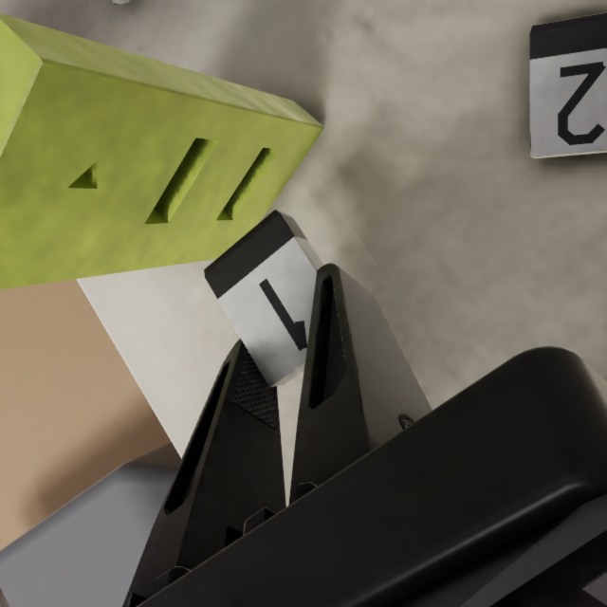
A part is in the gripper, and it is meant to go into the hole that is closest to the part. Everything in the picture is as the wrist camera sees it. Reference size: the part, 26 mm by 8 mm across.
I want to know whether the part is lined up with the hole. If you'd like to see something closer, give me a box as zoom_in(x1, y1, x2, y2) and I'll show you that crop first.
zoom_in(90, 60, 420, 390)
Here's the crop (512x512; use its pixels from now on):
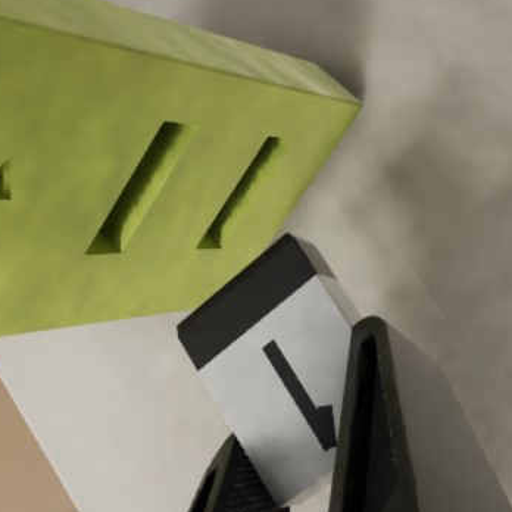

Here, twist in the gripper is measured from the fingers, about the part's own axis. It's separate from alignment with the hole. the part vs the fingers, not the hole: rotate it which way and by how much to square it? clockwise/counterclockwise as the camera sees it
counterclockwise, 6.9°

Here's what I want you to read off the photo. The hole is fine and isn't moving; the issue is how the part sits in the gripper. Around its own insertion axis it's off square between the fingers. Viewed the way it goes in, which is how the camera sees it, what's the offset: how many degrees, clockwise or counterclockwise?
6.9 degrees clockwise

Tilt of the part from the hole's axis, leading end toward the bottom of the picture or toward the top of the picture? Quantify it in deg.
up, 13.1°

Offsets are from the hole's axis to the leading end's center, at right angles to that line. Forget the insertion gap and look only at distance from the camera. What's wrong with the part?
Too close to the camera.

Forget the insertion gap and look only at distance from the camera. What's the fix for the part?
Move it away from the camera.

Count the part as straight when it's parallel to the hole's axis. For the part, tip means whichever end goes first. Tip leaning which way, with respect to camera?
Away from the camera.

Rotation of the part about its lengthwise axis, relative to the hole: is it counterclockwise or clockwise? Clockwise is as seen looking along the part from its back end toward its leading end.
clockwise

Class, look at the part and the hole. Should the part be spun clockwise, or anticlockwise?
anticlockwise

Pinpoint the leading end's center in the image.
[240, 282]

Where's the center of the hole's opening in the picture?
[141, 191]

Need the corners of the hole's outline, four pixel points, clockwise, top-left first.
[164, 120], [199, 126], [121, 253], [84, 255]

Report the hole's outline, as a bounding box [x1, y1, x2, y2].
[84, 120, 199, 255]

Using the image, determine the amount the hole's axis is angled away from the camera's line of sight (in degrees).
60.8°

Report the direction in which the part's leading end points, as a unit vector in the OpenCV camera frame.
[-0.52, -0.82, 0.26]

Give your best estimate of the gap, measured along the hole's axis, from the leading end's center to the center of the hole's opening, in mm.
25.9 mm

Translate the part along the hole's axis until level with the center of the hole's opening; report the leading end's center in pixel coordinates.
[137, 182]

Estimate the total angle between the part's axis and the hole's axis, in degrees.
13.2°
